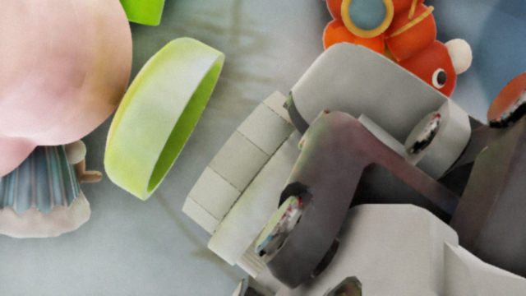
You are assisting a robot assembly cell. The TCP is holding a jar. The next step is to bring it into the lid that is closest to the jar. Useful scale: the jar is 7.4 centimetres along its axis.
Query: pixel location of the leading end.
[231, 151]
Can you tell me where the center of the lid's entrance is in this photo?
[184, 127]
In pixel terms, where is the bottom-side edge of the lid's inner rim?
[148, 192]
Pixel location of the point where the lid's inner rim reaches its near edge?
[176, 122]
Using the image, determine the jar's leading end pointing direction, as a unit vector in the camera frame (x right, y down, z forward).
[-0.78, -0.62, 0.08]
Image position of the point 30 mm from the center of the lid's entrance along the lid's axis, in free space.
[286, 182]
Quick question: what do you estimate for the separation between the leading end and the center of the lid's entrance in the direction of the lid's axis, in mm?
14.0 mm
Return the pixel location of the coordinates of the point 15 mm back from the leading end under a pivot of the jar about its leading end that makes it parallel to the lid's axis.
[286, 180]
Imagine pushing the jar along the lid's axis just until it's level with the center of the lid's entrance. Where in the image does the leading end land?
[181, 123]
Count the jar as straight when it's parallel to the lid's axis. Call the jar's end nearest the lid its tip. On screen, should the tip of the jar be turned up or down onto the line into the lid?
down
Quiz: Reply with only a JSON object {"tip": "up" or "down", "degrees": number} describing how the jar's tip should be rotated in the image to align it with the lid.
{"tip": "down", "degrees": 10}
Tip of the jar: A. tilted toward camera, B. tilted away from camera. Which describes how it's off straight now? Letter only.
B
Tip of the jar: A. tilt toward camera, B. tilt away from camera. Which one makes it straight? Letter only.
A
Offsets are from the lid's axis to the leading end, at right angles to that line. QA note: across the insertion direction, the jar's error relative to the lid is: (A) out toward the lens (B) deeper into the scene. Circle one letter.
A
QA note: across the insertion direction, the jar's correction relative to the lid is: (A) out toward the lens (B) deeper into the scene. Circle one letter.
B
